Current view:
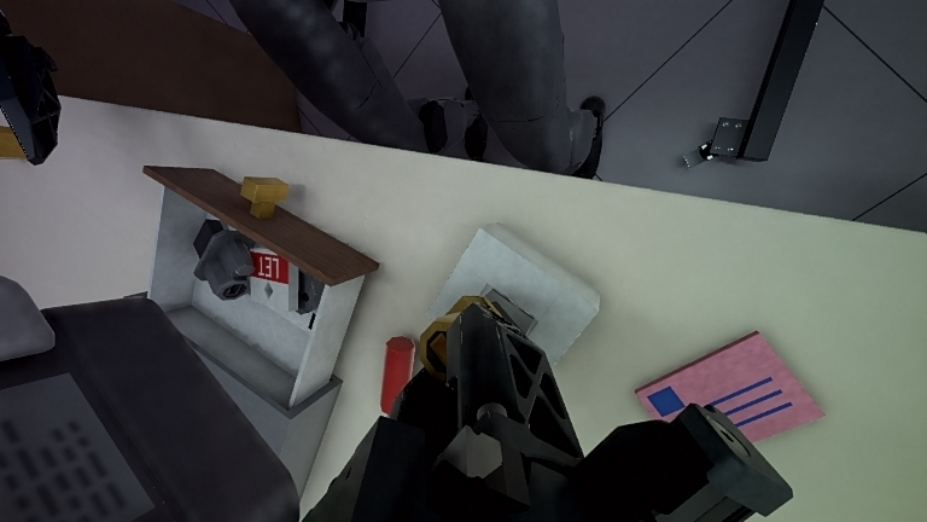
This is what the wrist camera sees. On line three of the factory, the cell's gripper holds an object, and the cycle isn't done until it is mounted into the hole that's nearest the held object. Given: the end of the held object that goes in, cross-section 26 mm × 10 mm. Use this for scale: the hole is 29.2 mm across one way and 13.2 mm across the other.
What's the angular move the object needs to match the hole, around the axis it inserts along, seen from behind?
9 degrees counterclockwise
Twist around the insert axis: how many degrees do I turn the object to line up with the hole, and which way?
9°, counterclockwise
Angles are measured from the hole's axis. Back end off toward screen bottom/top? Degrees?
Toward screen top, 10°
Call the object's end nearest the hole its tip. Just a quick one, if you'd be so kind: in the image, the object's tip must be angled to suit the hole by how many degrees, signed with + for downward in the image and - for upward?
-10°
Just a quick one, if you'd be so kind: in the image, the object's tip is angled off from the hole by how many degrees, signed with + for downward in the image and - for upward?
+10°
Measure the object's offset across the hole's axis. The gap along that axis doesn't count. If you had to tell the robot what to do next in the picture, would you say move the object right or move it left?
I'd say move it left.
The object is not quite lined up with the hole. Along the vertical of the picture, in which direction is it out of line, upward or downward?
Downward
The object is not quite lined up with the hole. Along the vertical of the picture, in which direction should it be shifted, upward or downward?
Upward
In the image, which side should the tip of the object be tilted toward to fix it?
Left
